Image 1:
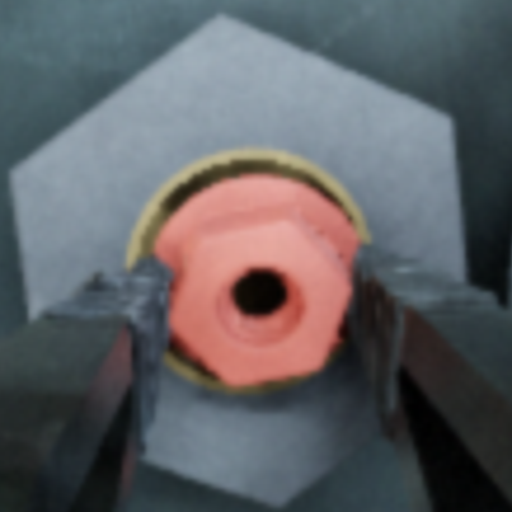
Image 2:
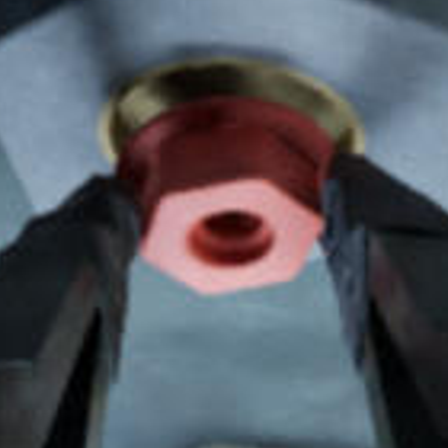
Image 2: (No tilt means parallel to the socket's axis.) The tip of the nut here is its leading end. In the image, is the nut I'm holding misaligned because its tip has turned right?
No
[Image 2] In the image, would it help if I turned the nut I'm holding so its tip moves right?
Yes
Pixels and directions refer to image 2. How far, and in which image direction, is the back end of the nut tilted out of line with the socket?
6° to the right
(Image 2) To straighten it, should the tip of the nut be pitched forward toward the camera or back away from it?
The tip should be pitched forward toward the camera.
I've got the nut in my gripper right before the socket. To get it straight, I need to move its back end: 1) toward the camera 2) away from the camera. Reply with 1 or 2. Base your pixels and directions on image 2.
2
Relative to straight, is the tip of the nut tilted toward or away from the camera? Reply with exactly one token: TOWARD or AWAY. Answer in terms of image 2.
AWAY
